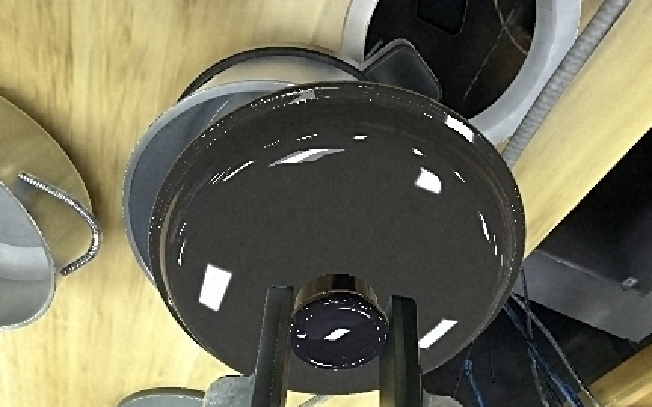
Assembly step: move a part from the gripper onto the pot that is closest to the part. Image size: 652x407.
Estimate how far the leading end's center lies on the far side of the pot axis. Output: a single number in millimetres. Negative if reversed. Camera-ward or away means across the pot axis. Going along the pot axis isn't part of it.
-11
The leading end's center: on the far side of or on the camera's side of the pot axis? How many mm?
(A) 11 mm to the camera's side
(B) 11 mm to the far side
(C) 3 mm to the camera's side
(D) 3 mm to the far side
A
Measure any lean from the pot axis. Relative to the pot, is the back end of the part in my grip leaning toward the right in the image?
Yes
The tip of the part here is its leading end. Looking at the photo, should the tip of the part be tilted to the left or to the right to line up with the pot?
To the right.
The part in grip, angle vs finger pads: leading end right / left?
Left
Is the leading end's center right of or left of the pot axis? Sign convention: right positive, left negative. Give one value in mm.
23
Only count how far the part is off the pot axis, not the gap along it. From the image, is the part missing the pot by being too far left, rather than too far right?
No
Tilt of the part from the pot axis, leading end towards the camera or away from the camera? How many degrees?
0 deg
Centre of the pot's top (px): (277, 248)
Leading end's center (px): (334, 278)
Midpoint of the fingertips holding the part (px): (339, 305)
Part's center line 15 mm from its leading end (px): (336, 307)
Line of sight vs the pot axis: 35 deg
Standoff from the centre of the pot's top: 28 mm
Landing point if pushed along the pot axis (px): (336, 234)
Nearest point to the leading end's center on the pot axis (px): (266, 292)
